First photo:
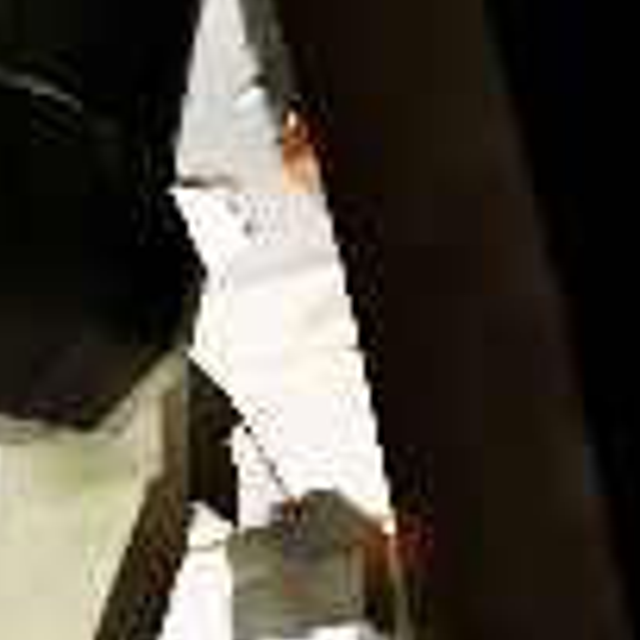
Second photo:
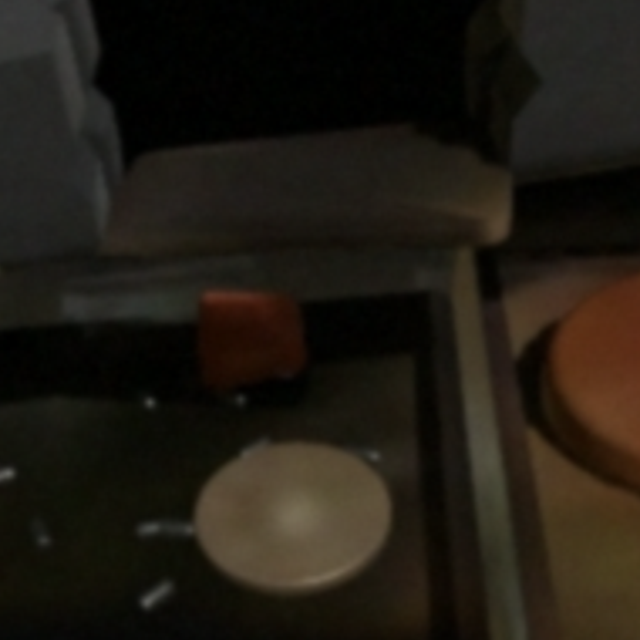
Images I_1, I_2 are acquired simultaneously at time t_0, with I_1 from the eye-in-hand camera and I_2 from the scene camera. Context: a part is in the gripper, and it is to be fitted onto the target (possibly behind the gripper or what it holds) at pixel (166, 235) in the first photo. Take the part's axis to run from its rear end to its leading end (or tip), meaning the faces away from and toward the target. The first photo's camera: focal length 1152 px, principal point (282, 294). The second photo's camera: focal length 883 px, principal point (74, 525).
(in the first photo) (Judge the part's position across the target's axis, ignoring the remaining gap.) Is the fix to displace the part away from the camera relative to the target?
No
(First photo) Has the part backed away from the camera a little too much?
Yes
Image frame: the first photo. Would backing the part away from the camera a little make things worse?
Yes
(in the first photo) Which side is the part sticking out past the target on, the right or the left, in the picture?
right
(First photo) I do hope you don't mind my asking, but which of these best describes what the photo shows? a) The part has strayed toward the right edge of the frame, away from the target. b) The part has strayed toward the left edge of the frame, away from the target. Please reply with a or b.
a
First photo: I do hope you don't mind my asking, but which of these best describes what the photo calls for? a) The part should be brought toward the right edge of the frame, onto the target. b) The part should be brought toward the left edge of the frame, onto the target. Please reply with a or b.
b
